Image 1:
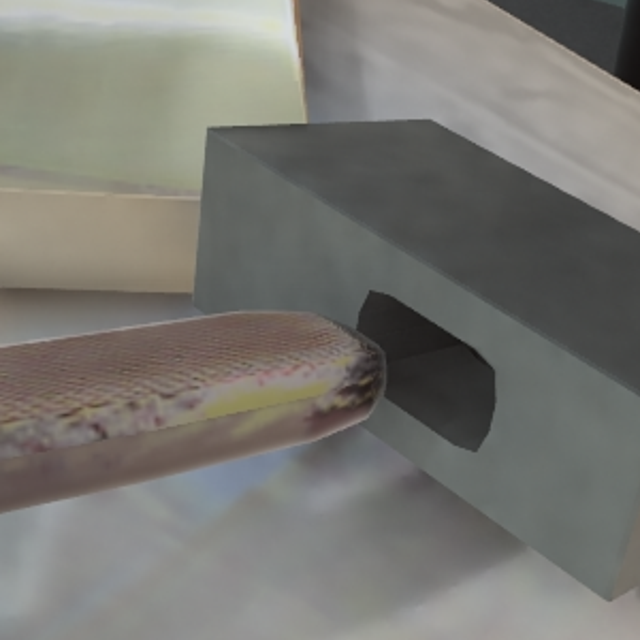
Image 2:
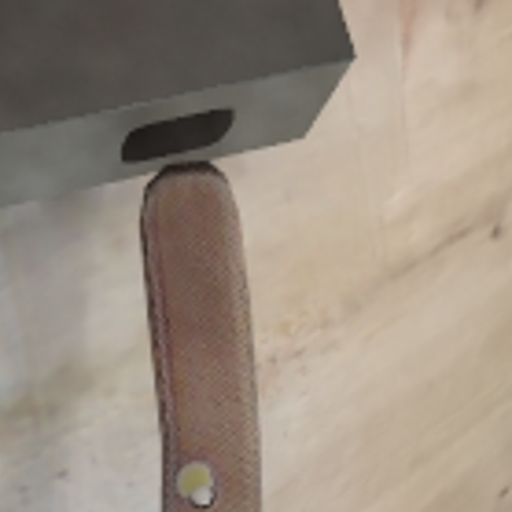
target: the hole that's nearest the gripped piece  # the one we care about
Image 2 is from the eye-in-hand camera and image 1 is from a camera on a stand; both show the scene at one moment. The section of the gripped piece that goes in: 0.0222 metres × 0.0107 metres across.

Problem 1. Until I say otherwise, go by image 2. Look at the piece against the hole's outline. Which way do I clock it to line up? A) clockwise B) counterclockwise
A
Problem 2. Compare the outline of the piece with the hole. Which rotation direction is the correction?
Clockwise
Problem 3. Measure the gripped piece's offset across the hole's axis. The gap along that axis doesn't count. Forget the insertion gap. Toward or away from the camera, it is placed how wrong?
Too much toward the camera
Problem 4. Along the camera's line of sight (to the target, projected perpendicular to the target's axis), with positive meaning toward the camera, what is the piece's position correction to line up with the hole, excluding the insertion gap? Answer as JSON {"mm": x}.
{"mm": -3.2}
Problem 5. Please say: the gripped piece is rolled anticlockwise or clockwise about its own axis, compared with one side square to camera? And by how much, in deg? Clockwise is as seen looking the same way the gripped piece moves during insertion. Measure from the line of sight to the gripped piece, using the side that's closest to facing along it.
Clockwise, 5.4 deg
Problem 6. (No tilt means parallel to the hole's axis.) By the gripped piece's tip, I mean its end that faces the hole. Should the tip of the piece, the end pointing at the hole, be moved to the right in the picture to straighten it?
No
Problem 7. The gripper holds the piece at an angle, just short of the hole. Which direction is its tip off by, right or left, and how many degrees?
Right, 12.7 degrees
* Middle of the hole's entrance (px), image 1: (422, 370)
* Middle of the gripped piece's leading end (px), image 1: (364, 359)
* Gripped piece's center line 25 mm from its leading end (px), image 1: (157, 394)
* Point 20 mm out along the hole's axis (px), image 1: (296, 404)
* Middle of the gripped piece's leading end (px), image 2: (185, 169)
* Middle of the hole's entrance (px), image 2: (177, 136)
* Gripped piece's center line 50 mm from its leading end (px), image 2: (201, 398)
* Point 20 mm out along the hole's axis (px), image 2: (202, 221)
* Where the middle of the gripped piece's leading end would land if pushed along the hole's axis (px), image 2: (173, 129)
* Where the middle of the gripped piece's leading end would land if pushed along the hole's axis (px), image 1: (419, 346)
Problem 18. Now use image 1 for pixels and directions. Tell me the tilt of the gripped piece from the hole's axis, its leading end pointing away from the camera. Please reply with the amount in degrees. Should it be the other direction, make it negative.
-12.1
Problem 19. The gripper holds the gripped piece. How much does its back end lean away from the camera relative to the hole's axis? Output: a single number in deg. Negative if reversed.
12.1
